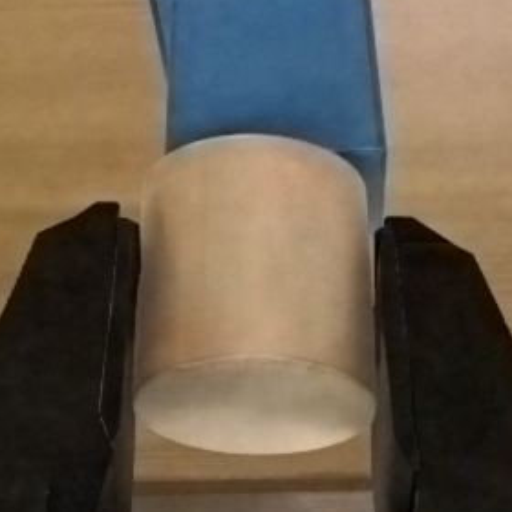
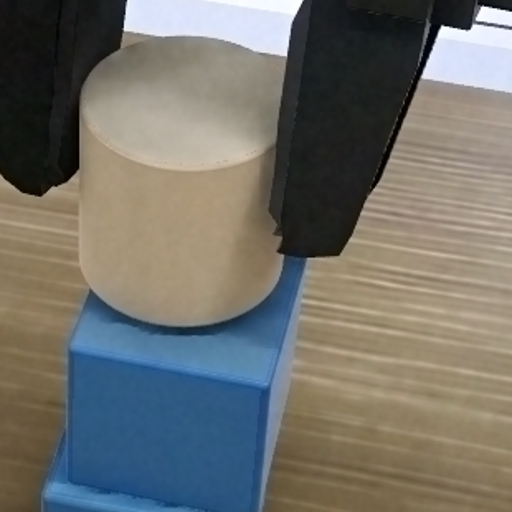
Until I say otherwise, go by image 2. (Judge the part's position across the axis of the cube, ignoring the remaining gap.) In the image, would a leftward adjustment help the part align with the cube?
No
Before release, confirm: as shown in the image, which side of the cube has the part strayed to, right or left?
Left
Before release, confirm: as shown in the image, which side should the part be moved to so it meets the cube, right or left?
Right
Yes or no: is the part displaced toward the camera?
No
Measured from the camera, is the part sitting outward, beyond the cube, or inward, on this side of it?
Outward
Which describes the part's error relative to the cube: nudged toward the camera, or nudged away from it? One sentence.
It's nudged away from the camera.
